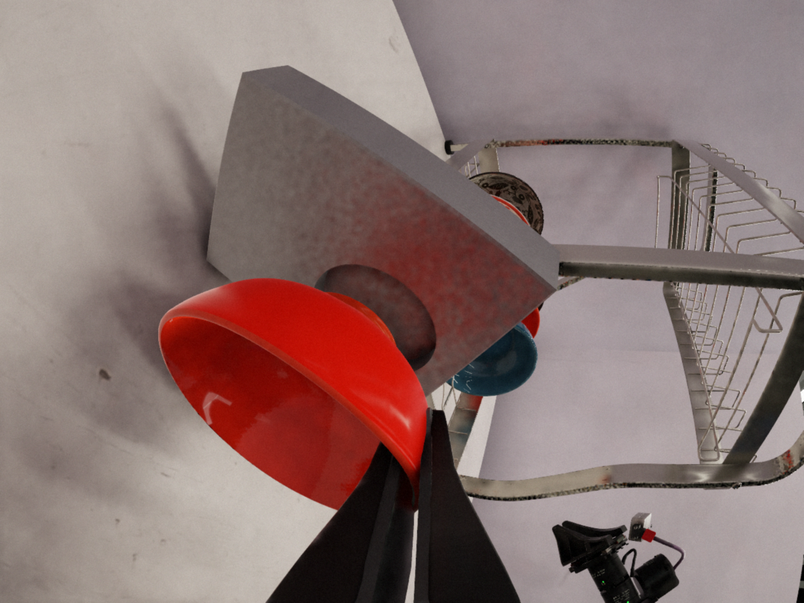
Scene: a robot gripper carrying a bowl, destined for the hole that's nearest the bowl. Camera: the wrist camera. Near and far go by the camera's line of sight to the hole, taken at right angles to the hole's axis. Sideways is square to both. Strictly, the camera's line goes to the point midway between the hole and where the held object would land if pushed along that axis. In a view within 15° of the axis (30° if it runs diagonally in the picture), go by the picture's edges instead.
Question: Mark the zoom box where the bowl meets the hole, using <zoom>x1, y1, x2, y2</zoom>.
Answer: <zoom>230, 210, 530, 510</zoom>
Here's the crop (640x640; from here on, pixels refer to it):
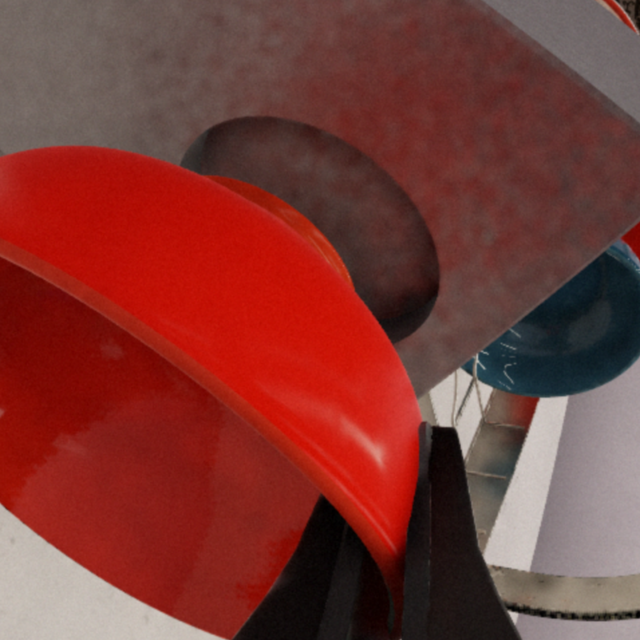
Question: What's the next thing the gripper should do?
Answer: Move the bowl 5.0 mm right and 5.7 mm toward the camera. Then push it straight in.
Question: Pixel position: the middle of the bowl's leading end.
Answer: (249, 271)
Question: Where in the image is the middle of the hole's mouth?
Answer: (299, 244)
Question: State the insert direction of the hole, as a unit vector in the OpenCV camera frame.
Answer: [0.39, -0.57, 0.73]
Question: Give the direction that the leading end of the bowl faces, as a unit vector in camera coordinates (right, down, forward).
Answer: [0.38, -0.57, 0.73]
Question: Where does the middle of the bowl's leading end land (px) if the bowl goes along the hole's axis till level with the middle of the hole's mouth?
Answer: (270, 243)
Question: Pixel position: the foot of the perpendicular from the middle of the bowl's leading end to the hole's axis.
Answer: (279, 272)
